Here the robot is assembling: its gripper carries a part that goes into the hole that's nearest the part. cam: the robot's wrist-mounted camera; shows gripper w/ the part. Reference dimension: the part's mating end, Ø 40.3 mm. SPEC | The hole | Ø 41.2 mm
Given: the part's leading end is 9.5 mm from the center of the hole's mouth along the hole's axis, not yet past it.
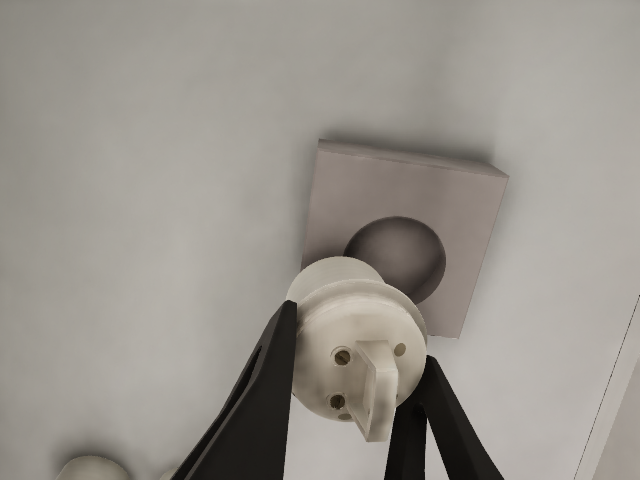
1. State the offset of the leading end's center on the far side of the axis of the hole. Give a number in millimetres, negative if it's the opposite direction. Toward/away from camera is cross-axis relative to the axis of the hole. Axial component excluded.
8.1
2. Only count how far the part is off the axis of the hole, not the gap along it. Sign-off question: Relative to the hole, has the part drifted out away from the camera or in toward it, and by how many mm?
Out away from the camera, 8.1 mm
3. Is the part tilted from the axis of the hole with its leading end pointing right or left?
left
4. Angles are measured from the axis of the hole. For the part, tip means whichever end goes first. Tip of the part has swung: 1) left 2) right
1
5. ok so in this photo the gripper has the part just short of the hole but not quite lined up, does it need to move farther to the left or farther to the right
farther to the right
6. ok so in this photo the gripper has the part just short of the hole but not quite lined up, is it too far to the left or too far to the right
too far to the left
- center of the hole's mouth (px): (393,265)
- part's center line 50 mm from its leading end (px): (365,387)
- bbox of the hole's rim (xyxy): [341, 216, 445, 310]
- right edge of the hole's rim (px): (446,257)
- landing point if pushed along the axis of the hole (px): (336,291)
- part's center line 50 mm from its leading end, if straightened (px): (338,393)
